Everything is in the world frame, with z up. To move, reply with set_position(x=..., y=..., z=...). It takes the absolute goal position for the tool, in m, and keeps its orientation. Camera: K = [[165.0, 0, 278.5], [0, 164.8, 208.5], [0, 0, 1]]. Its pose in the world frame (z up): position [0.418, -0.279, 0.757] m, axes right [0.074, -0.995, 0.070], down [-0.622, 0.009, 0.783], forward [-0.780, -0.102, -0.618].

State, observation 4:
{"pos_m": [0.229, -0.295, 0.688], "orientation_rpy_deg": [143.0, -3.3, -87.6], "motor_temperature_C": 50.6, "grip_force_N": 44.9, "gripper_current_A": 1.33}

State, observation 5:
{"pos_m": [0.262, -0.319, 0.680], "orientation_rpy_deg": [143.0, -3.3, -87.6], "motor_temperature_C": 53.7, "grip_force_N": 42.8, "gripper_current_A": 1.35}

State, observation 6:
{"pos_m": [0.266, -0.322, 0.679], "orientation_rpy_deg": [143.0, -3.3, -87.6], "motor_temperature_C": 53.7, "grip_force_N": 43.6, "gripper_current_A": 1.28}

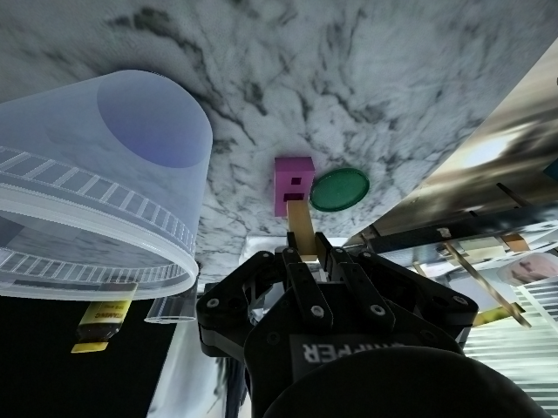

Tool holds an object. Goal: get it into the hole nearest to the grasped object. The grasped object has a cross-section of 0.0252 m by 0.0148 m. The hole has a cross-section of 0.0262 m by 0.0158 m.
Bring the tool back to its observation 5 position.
set_position(x=0.262, y=-0.319, z=0.680)

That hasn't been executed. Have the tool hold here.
set_position(x=0.266, y=-0.322, z=0.679)
